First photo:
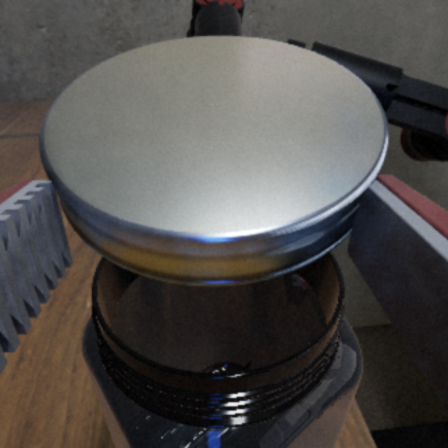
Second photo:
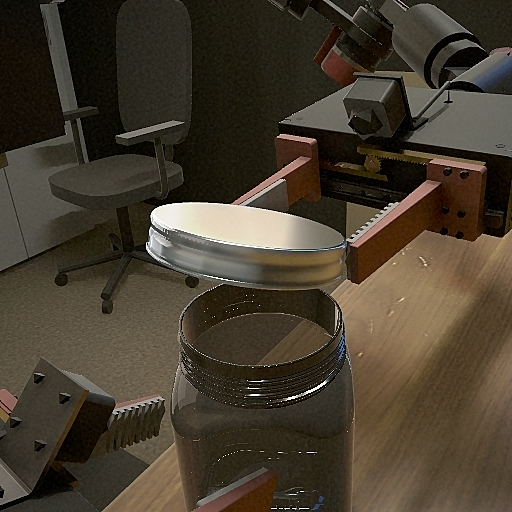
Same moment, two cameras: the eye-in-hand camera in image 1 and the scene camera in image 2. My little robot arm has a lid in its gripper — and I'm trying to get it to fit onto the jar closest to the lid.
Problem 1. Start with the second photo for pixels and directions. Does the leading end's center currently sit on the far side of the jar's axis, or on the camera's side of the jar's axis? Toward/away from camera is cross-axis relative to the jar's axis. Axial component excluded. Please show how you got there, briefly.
The second photo: leading end at (244, 258), jar at (260, 315)
The first photo: leading end at (217, 156), jar at (218, 265)
Let g be the gap along the axis, d the offset away from the second photo's camera, and s the offset to the right in the second photo
s ≈ -5.3 mm
In the second photo it looks 25.1 mm out along the axis: 0.84 g + 0.54 d + 0.01 s = 25.1
In the first photo it looks 30.2 mm out along the axis: 0.76 g - 0.48 d - 0.45 s = 30.2
Solving: g = 33.3 mm, d = -5.2 mm
Answer: camera's side
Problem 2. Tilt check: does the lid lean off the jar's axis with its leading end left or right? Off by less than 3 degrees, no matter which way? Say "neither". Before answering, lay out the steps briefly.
Leading end at (244, 258)
10 mm back along its center line: (247, 235)
If it were straight, that would be at (242, 236)
The difference has a component of 4.9 px right
At about 2.36 px/mm, that's 4.9 / 2.36 = 2.1 mm
Its rear end leans asin(2.1 / 10) = 12° that way, so its leading end points left
Answer: left
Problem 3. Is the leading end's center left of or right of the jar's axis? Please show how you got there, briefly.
Leading end at (244, 258), jar at (260, 315)
Gap along the axis ≈ 33.5 mm
Pushed straight on, it lands at (249, 323)
Its miss has a component of 11.5 px left
Scale that way ≈ 2.17 px/mm
Offset = 11.5 / 2.17 = 5.3 mm
Answer: left
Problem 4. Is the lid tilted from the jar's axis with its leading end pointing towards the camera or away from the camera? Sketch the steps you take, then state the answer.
Leading end at (244, 258)
10 mm back along its center line: (247, 235)
If it were straight, that would be at (242, 236)
The difference has a component of 1.9 px away from the camera
At about 0.98 px/mm, that's 1.9 / 0.98 = 1.9 mm
Its rear end leans asin(1.9 / 10) = 11° that way, so its leading end points towards the camera
Answer: towards
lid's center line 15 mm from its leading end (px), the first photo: (216, 108)
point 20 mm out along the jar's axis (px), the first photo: (217, 211)
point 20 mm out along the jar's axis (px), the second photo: (257, 278)
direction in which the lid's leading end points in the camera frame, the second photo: [-0.15, 0.96, 0.25]
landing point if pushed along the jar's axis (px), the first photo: (218, 250)
